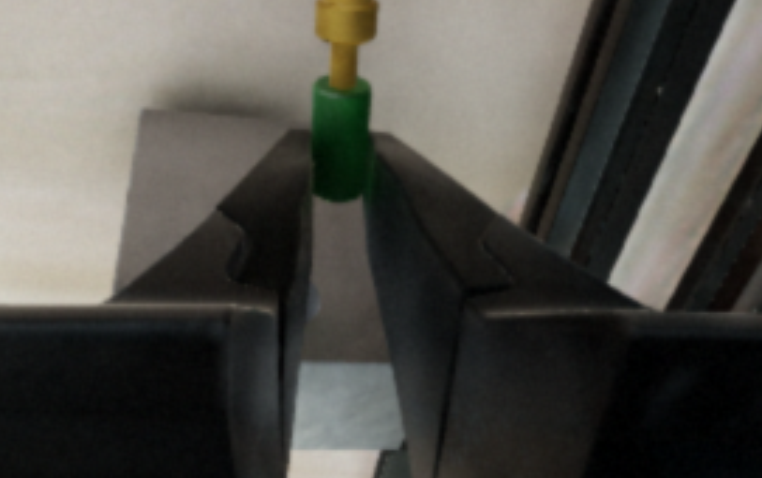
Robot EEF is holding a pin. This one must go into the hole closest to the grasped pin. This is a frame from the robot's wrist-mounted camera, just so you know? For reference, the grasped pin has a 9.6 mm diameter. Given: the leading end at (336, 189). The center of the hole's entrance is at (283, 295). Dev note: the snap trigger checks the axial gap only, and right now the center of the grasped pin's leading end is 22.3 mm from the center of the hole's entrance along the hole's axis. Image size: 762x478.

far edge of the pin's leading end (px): (340, 175)
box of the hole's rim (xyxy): [246, 267, 320, 326]
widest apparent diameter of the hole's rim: 75 px
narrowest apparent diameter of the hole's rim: 57 px
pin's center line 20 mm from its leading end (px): (342, 83)
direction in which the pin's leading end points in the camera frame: [-0.01, 0.90, 0.44]
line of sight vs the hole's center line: 43°
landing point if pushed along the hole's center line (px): (311, 278)
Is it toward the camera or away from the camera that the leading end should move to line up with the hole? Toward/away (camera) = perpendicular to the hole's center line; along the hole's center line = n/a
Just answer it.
toward
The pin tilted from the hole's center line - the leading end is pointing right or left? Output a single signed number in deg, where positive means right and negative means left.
10
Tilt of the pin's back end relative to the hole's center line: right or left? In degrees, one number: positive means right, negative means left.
-10
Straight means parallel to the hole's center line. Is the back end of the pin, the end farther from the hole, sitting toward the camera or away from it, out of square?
Away from it
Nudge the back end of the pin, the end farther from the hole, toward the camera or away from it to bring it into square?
Toward the camera
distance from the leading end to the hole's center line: 7.6 mm
